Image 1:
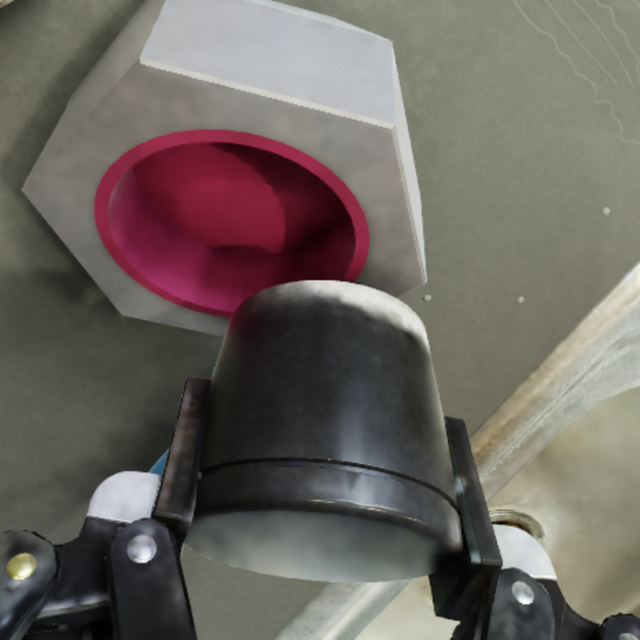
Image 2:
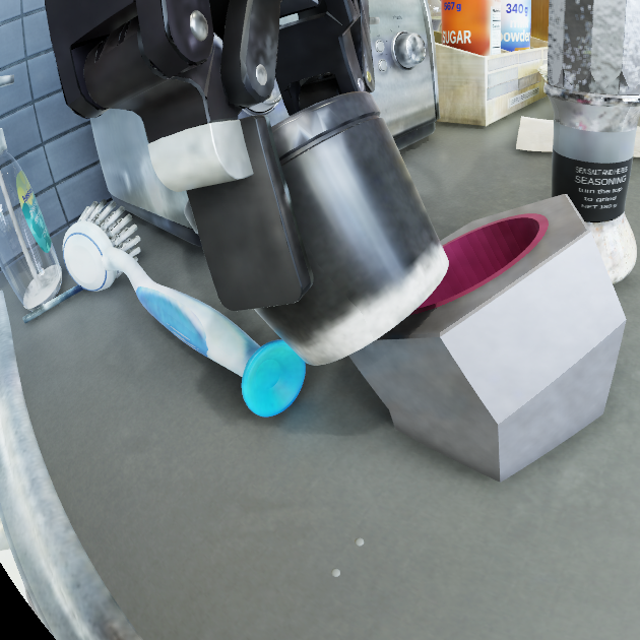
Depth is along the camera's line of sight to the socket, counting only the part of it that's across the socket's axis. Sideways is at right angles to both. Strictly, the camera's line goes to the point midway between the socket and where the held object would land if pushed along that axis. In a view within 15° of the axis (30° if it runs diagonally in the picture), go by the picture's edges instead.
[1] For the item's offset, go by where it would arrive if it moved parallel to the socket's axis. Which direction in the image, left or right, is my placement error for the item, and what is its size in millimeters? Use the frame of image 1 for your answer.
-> Right, 26.0 mm

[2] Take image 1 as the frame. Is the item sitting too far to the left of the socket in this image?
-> No

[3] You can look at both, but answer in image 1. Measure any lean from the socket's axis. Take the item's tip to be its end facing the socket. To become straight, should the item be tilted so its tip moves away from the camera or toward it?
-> It should be tilted so its tip moves away from the camera.

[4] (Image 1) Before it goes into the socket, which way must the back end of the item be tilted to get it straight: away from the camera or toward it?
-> The back end must be tilted 2.8° toward the camera.

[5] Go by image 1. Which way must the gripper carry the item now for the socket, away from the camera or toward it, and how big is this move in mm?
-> Toward the camera, 25.2 mm.
